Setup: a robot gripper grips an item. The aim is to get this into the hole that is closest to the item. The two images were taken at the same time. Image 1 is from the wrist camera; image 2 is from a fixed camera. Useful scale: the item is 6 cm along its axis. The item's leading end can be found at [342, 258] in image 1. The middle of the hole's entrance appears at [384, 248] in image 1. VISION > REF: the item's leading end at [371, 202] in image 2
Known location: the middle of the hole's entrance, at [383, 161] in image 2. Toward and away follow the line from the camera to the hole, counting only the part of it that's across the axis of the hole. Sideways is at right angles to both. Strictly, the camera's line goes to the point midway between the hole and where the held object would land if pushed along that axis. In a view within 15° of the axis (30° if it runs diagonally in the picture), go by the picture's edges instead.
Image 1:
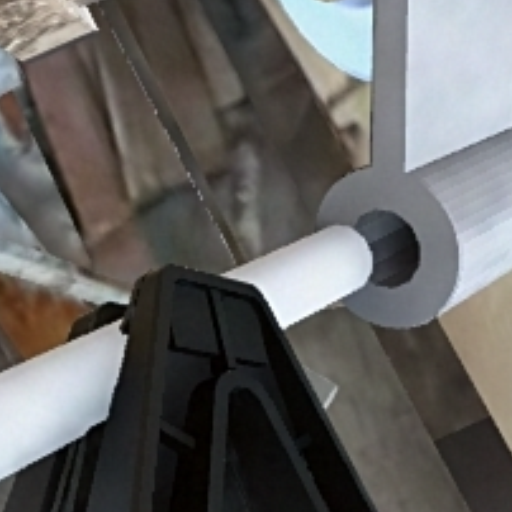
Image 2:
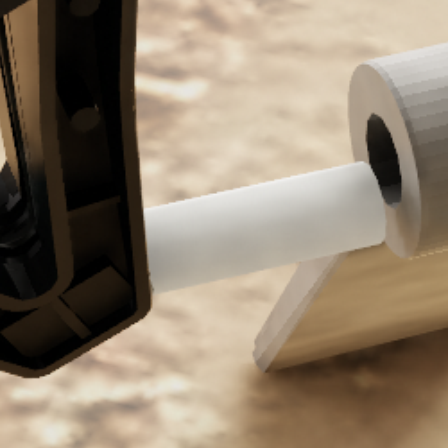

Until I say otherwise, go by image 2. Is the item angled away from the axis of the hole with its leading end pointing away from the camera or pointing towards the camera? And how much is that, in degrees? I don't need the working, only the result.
Towards, 1 degree

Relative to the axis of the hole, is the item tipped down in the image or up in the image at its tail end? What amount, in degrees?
Up, 1 degree

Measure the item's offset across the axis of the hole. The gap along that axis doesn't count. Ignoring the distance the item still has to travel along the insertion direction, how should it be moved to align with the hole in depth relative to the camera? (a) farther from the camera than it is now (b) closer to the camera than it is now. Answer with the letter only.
a

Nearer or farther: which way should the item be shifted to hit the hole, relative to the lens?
Farther

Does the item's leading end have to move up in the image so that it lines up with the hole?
Yes
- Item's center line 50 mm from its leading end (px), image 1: [41, 404]
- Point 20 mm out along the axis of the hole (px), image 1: [287, 298]
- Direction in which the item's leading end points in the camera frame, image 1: [0.55, -0.24, 0.80]
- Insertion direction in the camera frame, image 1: [0.57, -0.26, 0.78]
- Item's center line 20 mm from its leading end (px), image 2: [170, 247]
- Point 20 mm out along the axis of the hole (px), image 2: [185, 207]
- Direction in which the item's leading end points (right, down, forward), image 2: [0.93, -0.20, 0.31]
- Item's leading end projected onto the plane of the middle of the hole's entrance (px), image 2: [398, 195]
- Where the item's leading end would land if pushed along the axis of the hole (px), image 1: [354, 252]
